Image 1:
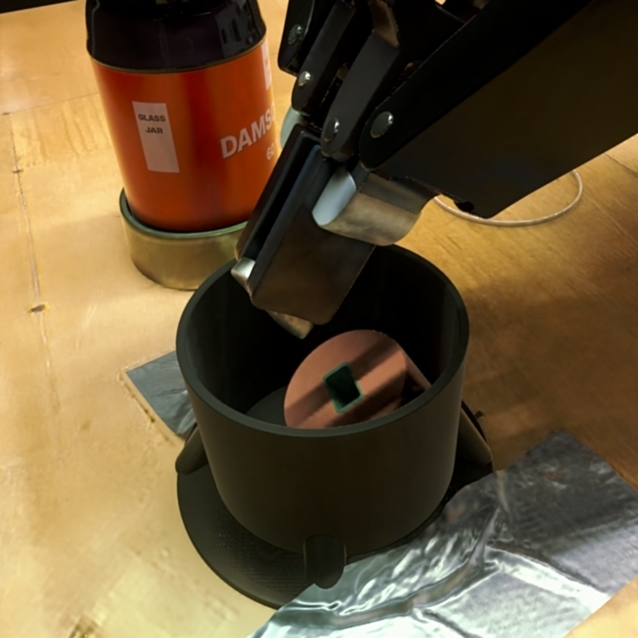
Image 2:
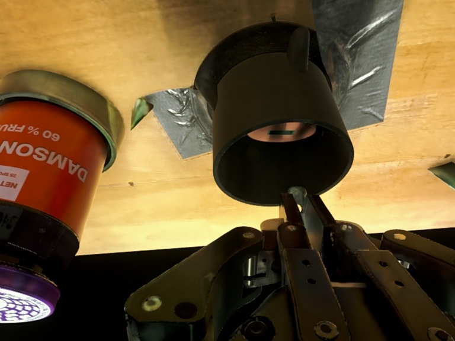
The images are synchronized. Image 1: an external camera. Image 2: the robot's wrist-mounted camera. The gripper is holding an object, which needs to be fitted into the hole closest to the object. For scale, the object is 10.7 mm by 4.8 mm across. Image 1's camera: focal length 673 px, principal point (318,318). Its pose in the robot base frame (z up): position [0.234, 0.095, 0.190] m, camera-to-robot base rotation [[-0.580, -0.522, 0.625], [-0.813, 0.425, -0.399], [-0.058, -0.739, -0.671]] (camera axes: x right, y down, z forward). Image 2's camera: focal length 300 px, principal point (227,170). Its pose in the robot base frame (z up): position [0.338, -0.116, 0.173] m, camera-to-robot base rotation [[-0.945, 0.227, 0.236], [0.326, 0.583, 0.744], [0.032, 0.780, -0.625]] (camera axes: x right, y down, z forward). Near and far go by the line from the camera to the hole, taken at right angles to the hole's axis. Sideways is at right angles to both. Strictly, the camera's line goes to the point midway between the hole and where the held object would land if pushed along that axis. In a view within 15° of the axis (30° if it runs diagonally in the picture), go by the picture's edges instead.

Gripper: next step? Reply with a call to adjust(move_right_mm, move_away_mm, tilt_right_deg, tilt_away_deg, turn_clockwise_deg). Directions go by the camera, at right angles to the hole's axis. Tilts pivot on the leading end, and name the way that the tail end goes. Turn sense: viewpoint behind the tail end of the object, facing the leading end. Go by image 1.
adjust(-2.8, 8.4, 0, 0, 25)
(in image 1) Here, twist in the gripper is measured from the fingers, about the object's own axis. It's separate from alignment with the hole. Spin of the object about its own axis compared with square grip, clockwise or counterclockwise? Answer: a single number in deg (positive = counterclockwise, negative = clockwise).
24
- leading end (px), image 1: (301,329)
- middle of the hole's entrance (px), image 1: (342,387)
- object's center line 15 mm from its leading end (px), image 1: (268,294)
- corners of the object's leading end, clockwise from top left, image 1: (296,317), (317,327), (306,342), (285,331)
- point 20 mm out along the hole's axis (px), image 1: (307,350)
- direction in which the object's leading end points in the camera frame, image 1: [0.50, 0.58, 0.64]
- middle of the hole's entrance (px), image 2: (280,132)
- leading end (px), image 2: (296,186)
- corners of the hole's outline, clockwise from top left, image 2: (270,130), (293,130), (290,134), (268,134)
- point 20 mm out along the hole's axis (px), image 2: (281,164)
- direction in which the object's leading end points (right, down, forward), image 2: [0.02, -0.98, 0.20]
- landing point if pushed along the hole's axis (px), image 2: (294,130)
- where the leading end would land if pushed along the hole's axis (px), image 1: (363,395)
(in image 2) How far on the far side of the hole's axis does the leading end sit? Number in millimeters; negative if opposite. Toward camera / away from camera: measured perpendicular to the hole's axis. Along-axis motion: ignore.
-3.1
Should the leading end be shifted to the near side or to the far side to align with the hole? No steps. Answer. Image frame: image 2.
far side
